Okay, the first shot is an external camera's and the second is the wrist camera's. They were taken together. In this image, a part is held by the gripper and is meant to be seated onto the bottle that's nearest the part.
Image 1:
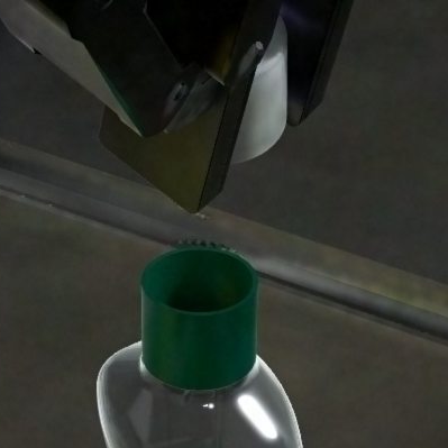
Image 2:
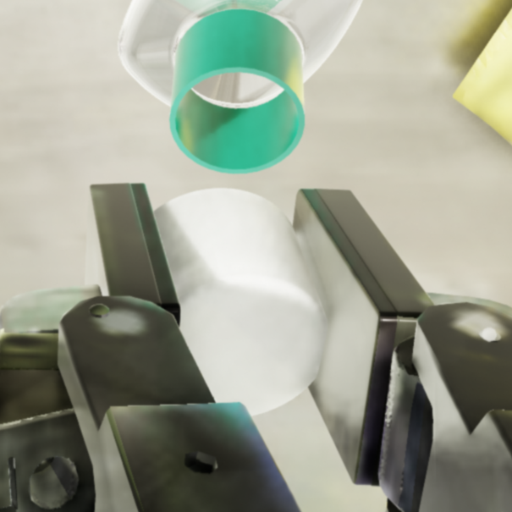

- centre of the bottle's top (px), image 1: (199, 280)
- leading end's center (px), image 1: (217, 116)
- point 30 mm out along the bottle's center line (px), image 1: (201, 133)
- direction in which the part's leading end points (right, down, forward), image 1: [0.01, 0.65, 0.76]
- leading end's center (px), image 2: (210, 259)
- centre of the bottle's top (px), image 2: (236, 122)
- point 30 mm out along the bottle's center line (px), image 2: (232, 256)
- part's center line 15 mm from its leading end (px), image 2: (231, 333)
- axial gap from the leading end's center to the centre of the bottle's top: 32.1 mm
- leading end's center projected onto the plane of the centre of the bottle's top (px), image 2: (217, 115)
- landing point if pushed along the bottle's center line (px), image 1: (214, 274)

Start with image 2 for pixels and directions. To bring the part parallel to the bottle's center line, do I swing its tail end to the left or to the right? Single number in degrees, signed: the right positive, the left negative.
-11.2

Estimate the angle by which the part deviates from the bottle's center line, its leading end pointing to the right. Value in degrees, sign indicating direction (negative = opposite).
-11.2

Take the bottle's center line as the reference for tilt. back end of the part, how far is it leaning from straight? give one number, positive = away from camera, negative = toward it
-5.6°

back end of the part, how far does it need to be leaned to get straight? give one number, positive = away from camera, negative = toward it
+5.6°

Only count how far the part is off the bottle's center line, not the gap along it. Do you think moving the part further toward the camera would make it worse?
Yes

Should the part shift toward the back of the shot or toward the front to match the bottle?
Toward the back

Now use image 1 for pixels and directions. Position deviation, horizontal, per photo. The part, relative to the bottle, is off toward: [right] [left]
Right

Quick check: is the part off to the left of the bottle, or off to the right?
It's off to the right.
